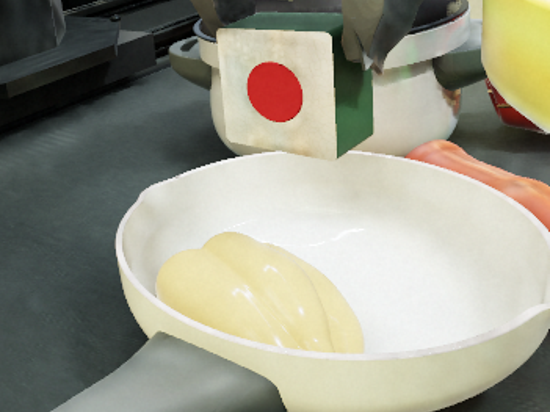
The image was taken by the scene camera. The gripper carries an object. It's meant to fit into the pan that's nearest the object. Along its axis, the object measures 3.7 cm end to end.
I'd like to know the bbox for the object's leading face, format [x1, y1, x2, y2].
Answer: [226, 120, 374, 162]
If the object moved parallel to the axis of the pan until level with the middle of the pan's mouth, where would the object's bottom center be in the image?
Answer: (301, 205)
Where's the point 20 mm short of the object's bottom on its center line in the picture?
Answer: (293, 76)
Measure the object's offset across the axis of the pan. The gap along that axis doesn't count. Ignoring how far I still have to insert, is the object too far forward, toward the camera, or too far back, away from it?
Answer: It's too far back.
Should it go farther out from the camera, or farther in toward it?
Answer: Farther in toward the camera, 15 mm.
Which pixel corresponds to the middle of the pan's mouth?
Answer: (312, 229)
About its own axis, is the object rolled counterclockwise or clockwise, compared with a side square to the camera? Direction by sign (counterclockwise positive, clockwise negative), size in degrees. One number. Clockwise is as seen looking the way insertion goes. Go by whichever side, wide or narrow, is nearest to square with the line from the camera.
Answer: -32
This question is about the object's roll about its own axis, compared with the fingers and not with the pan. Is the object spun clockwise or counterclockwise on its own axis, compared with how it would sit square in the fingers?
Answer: counterclockwise
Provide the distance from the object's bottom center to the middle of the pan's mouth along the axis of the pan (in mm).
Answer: 22
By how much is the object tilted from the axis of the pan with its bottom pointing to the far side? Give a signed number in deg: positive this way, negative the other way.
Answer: -1
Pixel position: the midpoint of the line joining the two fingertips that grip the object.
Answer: (293, 69)
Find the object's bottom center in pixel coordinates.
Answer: (297, 139)
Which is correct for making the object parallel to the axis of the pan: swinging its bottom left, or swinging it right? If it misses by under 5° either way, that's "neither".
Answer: neither
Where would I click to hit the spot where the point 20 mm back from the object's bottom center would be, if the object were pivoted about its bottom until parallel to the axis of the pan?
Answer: (294, 76)
